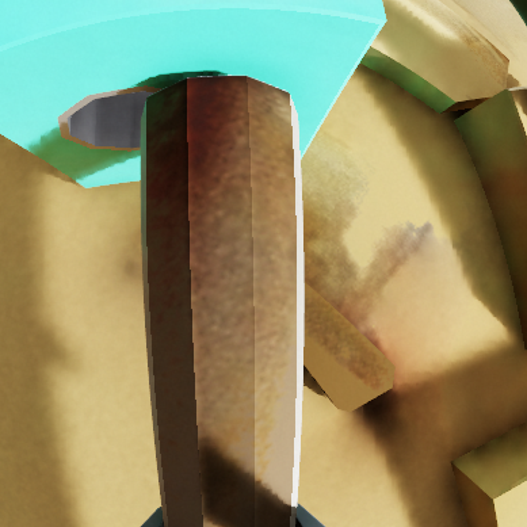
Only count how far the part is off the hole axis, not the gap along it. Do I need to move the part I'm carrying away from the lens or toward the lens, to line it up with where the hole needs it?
I need to move it away from the lens.

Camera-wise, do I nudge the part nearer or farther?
farther

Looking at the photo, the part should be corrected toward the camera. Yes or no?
No

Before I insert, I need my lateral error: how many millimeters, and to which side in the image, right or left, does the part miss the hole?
20.1 mm, right

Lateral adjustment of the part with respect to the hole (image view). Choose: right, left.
Left

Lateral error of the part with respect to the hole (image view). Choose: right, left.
Right
